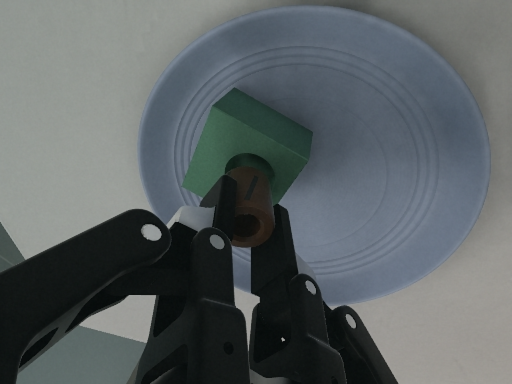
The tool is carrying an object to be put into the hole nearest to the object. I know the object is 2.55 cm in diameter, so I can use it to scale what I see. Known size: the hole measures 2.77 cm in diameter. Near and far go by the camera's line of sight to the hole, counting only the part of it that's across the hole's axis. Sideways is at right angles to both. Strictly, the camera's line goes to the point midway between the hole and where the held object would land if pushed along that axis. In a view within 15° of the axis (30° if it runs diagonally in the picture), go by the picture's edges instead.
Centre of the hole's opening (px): (249, 176)
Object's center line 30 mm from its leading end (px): (245, 225)
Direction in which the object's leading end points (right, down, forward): [-0.03, -0.58, 0.81]
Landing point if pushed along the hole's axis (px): (248, 179)
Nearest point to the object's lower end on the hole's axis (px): (246, 183)
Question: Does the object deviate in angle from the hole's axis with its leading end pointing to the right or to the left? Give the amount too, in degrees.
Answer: Left, 14 degrees
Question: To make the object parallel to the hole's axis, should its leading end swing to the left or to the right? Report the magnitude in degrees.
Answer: Right, 14 degrees
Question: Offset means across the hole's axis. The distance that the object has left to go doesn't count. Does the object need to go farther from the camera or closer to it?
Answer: Closer to the camera, by 1.6 mm.
